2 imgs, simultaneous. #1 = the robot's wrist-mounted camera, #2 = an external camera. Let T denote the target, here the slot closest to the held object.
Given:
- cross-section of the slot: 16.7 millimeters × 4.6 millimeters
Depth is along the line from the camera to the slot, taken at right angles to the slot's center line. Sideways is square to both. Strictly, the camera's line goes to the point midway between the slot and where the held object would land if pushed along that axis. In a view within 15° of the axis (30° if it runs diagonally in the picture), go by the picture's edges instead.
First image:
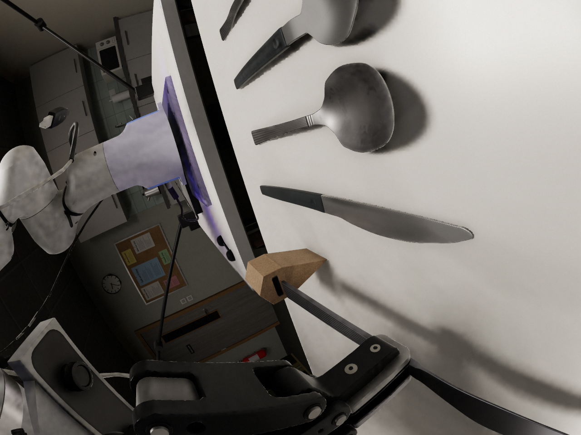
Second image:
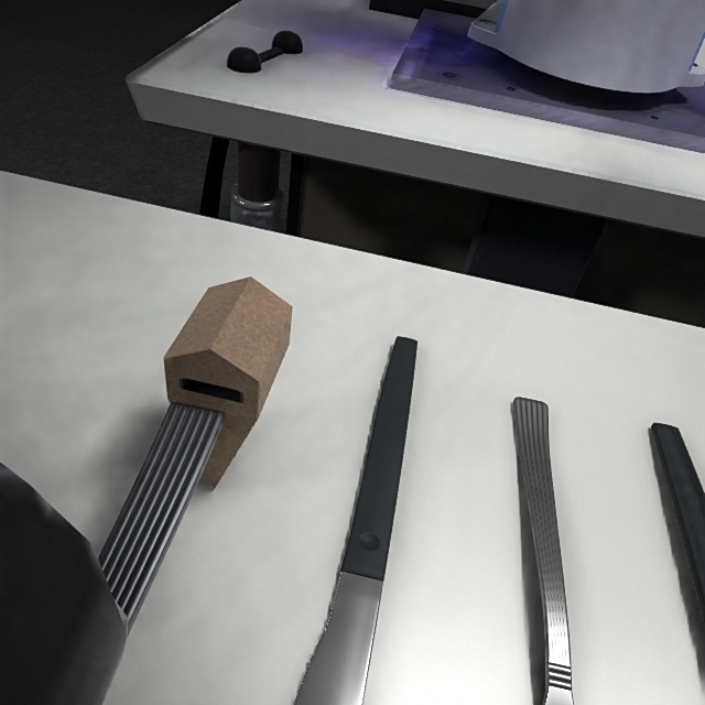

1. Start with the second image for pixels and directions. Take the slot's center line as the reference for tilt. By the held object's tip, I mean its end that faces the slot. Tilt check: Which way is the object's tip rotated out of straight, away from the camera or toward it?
The tip is rotated 3° toward the camera.
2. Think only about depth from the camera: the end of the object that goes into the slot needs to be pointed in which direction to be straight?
Away from the camera
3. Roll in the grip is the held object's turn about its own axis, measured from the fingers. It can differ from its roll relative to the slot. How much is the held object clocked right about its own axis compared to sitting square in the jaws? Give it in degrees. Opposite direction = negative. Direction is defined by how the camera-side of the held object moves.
0
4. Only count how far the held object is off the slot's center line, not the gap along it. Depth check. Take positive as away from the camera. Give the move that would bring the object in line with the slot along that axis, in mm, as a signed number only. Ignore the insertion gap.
-4
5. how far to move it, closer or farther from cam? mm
closer, 4 mm
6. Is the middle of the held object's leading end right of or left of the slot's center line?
left
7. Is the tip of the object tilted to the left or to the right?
The tip is tilted to the left.
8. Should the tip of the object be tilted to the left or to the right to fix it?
The tip should be tilted to the right.
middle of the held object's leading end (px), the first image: [284, 288]
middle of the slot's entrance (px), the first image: [277, 286]
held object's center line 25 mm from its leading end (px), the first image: [303, 301]
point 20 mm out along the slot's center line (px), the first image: [289, 297]
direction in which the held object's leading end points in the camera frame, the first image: [-0.51, -0.13, 0.85]
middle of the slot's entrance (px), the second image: [211, 390]
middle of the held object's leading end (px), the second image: [199, 406]
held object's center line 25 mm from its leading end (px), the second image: [163, 484]
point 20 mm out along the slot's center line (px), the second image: [182, 444]
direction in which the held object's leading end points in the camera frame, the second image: [0.17, -0.69, 0.70]
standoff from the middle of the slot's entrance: 4 mm
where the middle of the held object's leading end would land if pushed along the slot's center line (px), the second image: [204, 397]
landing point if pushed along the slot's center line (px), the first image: [282, 286]
